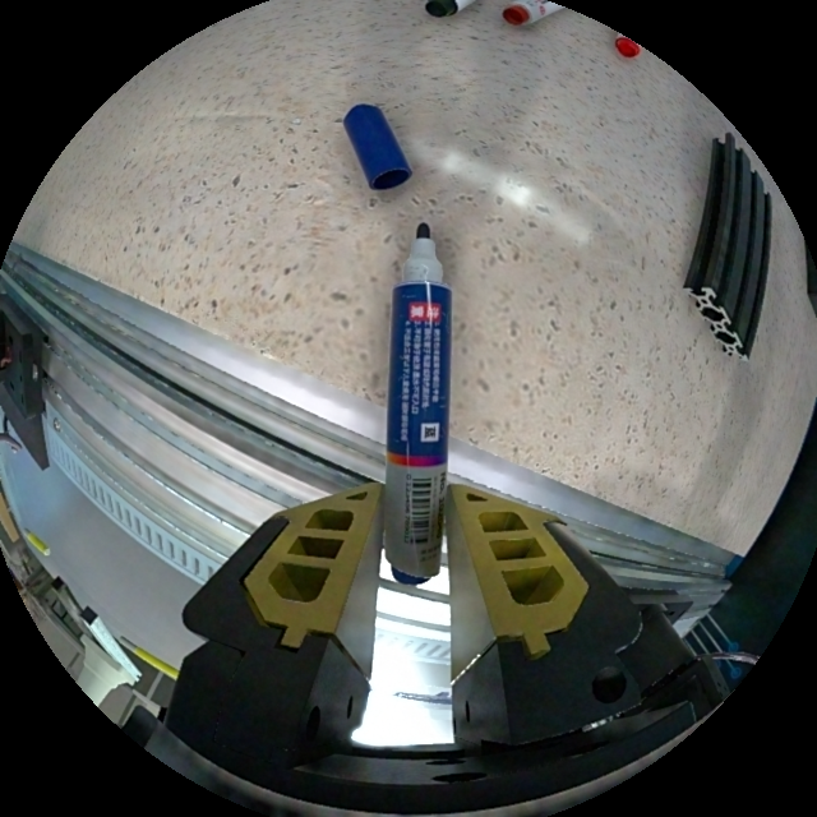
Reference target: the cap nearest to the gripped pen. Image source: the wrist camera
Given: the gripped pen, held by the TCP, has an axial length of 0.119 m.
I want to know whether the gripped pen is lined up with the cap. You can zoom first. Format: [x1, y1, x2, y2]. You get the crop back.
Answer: [370, 150, 560, 340]
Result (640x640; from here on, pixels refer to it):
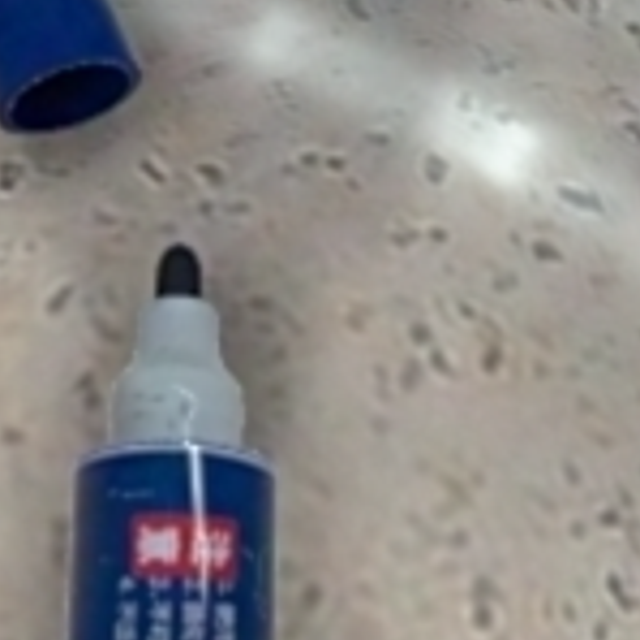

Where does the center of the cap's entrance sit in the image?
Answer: (69, 97)

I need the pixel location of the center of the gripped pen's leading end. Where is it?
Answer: (179, 244)

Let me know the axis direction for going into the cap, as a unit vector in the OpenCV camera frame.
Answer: [-0.34, -0.90, -0.26]

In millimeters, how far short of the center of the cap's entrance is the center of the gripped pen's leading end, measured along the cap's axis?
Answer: 19.6 mm

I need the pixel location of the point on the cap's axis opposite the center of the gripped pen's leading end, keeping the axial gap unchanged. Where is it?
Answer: (137, 258)

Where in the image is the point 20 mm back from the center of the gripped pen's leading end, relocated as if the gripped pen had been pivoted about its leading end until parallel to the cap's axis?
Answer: (251, 430)

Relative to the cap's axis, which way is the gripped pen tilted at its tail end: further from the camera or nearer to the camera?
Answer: nearer
